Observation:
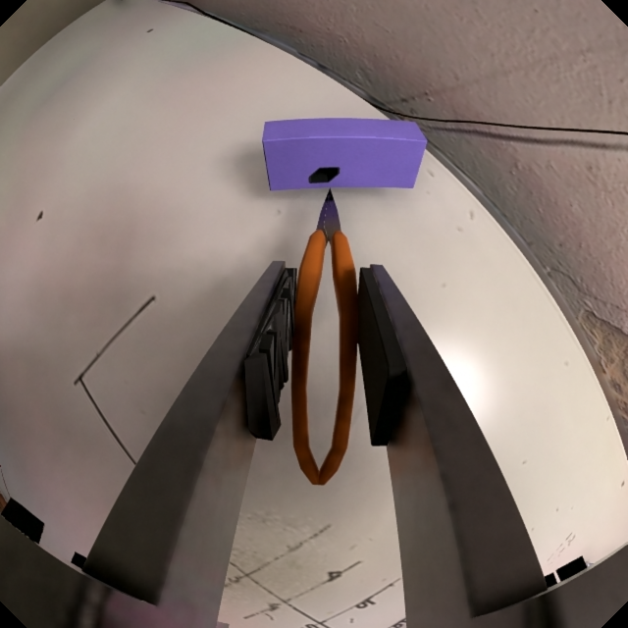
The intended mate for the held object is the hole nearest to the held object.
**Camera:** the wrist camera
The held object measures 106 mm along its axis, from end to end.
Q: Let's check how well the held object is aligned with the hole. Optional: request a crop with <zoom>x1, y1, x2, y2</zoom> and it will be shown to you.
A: <zoom>280, 140, 380, 240</zoom>
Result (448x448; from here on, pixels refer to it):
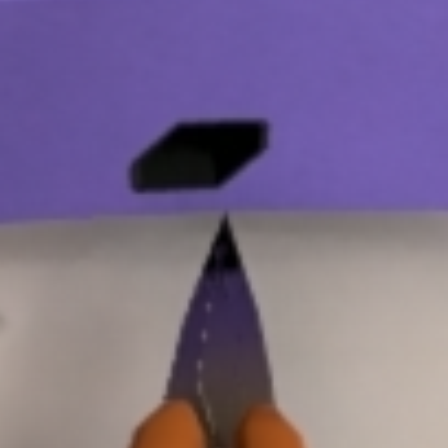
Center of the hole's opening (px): [198, 156]
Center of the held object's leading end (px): [223, 215]
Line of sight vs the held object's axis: 40 degrees
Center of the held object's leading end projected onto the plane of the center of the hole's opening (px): [221, 204]
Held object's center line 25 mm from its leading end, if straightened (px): [251, 413]

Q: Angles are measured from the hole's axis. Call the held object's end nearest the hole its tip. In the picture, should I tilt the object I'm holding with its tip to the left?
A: Yes

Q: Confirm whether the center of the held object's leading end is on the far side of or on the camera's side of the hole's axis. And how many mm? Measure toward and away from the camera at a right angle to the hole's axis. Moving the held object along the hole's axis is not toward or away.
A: Far side, 6 mm

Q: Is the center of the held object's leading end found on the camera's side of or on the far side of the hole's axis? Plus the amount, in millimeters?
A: Far side, 6 mm
